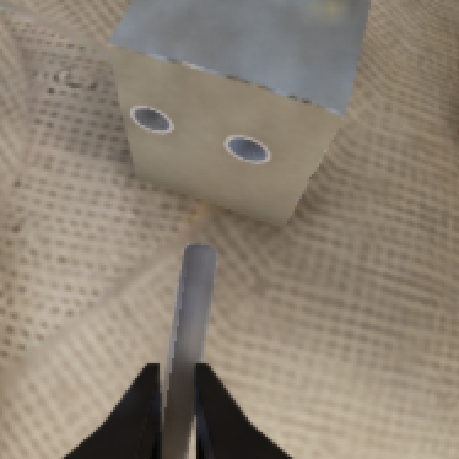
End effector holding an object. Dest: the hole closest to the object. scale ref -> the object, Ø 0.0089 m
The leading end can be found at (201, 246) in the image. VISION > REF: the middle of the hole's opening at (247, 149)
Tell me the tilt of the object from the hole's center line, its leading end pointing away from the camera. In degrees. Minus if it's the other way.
-7
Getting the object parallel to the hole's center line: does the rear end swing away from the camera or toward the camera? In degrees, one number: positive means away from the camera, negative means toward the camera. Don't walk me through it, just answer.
-7
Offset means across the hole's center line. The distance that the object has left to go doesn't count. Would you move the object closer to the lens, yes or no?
No
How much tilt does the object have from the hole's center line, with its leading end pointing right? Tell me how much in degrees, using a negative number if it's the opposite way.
-12
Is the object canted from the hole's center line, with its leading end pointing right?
No
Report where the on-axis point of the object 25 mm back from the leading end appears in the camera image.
(186, 346)
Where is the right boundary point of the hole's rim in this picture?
(266, 156)
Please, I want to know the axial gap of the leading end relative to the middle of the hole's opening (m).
0.0342
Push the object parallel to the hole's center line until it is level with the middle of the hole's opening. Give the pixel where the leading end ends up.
(243, 134)
